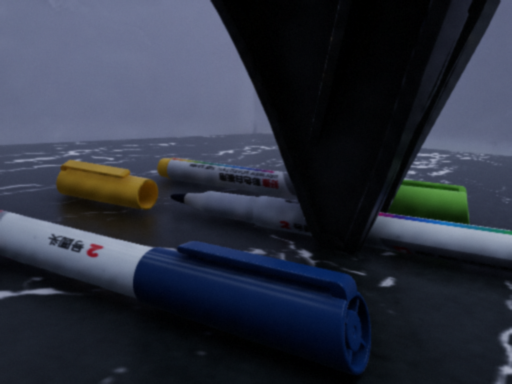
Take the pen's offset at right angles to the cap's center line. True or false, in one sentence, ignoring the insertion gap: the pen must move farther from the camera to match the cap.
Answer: False, it must not move farther from the camera.

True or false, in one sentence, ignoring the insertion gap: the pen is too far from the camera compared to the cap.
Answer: True, it is too far from the camera.
